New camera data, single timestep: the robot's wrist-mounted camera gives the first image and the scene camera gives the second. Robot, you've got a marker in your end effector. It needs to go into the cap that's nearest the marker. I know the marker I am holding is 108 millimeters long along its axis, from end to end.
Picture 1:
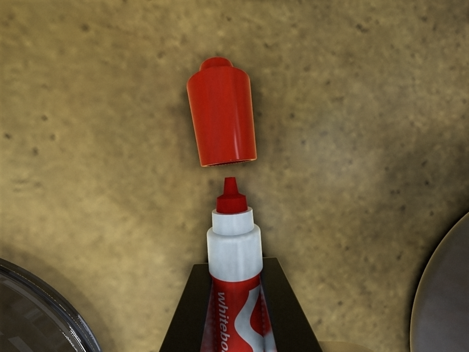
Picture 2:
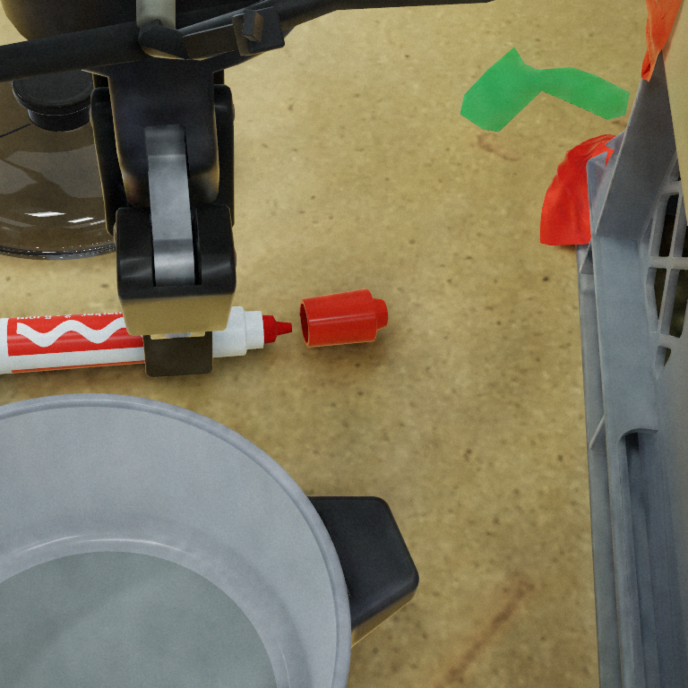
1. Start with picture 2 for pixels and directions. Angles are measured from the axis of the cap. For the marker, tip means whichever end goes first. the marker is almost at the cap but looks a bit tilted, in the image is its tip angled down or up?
its tip is angled down.
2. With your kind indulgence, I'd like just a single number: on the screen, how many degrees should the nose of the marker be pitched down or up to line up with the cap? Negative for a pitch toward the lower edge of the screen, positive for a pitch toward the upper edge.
+4°
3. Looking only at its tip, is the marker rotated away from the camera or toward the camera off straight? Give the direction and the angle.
Toward the camera, 2°
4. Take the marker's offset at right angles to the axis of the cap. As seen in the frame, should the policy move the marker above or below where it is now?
Above
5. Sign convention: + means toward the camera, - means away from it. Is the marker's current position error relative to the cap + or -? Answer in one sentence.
The error is -.
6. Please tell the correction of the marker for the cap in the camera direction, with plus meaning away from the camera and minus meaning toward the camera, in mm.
-1.5 mm
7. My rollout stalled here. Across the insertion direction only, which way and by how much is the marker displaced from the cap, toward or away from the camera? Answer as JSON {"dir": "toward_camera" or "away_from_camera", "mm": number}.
{"dir": "away_from_camera", "mm": 1.5}
